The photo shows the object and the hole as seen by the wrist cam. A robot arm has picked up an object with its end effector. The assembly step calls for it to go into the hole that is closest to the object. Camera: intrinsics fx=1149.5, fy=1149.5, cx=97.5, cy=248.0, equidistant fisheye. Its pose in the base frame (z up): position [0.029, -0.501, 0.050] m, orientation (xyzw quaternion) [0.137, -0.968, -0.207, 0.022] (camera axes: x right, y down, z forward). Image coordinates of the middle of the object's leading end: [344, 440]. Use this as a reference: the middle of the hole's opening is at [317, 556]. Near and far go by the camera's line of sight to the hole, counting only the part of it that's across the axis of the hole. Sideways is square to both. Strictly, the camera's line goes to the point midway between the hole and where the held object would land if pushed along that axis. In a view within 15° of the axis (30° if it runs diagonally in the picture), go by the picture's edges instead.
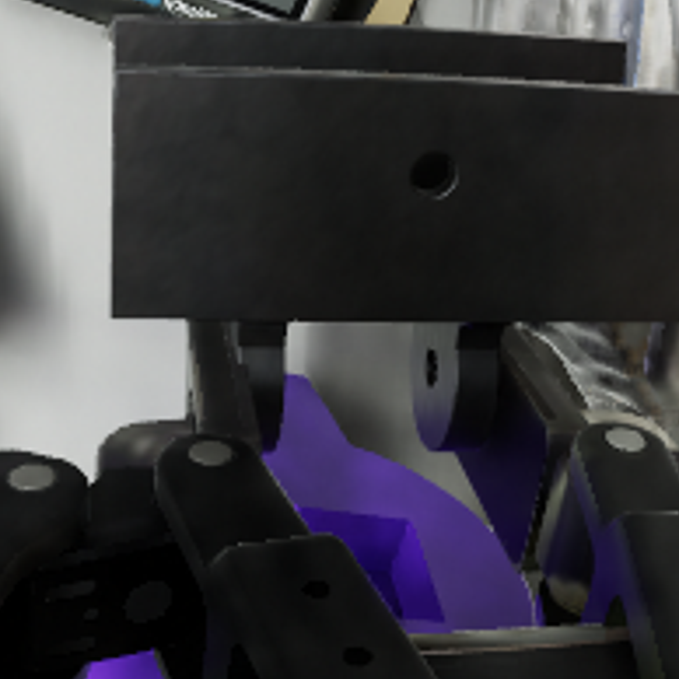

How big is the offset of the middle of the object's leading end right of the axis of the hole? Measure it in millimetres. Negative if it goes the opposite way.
-2.0
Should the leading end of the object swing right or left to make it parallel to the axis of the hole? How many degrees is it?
10° left
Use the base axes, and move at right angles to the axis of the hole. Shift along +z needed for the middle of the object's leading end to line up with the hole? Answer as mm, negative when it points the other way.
0.7
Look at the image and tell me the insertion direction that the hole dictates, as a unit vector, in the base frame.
[-0.10, 1.00, 0.00]
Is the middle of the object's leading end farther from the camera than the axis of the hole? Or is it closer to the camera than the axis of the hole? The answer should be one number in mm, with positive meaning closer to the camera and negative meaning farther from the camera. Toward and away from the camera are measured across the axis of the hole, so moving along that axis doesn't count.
0.0
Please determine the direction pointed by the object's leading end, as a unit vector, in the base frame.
[-0.26, 0.97, 0.03]
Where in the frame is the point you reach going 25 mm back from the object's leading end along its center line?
[363, 284]
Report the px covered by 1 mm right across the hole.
6.4
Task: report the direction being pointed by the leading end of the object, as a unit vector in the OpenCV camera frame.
[-0.02, 0.93, 0.38]
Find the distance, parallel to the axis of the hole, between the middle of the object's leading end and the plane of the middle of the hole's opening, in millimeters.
21.2 mm
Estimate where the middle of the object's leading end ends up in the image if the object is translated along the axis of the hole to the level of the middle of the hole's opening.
[304, 552]
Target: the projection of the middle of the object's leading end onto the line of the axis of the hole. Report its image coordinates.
[357, 445]
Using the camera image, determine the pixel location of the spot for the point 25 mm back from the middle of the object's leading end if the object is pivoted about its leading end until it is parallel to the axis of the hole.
[394, 289]
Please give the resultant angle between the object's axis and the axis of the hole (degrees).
10
